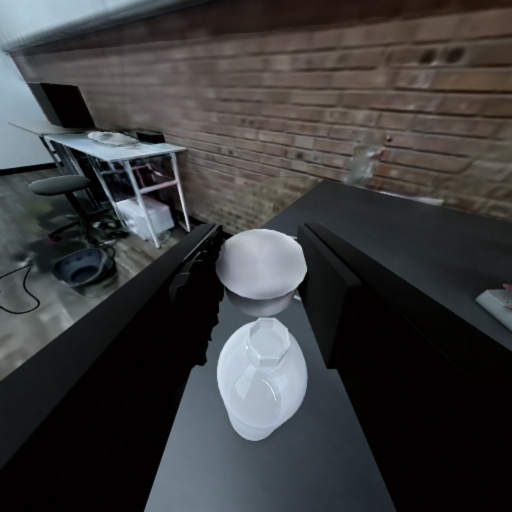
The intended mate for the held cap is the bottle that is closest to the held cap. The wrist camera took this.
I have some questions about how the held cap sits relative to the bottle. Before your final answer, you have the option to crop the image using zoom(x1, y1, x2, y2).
zoom(190, 200, 340, 350)
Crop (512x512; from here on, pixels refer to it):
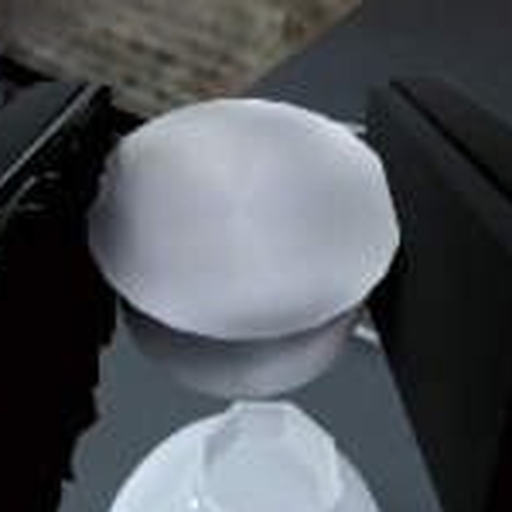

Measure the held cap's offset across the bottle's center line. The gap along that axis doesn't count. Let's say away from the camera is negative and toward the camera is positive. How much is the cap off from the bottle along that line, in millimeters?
-2.3 mm

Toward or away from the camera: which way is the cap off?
Away from the camera

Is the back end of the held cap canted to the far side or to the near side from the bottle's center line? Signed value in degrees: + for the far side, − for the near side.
-7

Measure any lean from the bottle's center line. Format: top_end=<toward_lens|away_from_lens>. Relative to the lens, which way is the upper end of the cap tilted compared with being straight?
top_end=toward_lens

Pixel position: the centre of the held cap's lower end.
[240, 281]

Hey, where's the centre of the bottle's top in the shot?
[268, 465]

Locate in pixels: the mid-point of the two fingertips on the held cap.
[239, 184]

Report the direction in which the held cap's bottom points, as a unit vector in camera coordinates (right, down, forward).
[0.01, 0.67, 0.74]

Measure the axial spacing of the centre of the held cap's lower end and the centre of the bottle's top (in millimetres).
44.5

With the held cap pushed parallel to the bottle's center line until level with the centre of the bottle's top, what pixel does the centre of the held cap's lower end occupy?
[224, 444]

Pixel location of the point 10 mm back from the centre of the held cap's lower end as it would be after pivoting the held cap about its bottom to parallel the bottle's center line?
[246, 227]
